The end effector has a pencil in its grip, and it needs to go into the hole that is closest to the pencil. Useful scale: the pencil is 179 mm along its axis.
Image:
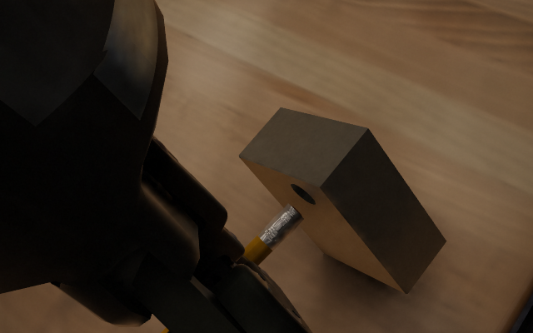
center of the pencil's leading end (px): [297, 210]
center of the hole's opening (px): [303, 194]
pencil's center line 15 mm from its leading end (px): [266, 241]
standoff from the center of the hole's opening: 4.8 mm
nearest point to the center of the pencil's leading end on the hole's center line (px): [294, 204]
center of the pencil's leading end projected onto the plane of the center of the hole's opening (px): [305, 199]

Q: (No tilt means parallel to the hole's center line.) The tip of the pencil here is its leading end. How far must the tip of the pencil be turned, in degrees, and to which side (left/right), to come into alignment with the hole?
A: 5 degrees, left

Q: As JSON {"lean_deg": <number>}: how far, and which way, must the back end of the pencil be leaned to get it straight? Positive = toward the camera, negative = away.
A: {"lean_deg": 12}

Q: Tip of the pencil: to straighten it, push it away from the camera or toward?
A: Away

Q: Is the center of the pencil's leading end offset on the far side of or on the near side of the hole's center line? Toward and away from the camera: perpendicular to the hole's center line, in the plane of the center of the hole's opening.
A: far side
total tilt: 13 degrees
